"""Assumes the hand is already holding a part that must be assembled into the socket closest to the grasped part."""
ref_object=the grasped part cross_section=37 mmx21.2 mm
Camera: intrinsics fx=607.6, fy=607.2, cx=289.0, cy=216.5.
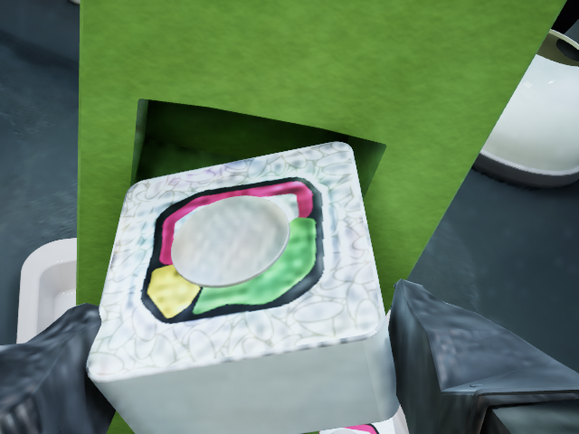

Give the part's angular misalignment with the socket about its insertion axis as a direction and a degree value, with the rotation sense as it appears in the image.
anticlockwise 26 deg
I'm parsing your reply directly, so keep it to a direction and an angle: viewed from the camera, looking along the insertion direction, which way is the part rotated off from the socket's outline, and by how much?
counterclockwise 26°
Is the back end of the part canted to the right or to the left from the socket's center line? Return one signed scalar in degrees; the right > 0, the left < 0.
1
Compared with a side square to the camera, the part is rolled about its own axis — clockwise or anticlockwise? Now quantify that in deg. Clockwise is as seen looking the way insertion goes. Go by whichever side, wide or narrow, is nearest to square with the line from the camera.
15° anticlockwise
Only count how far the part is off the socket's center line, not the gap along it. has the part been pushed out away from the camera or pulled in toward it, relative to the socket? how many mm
pushed out away from the camera, 4.6 mm
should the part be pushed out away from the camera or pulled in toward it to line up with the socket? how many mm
pulled in toward the camera, 4.6 mm
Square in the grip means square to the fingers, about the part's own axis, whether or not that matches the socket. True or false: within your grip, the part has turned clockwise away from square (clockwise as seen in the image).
False
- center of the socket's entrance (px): (253, 176)
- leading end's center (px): (252, 204)
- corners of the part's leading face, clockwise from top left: (129, 181), (347, 137), (363, 226), (171, 261)
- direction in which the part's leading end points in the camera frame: [-0.04, -0.68, 0.73]
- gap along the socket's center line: 1.9 mm
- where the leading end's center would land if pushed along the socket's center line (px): (252, 197)
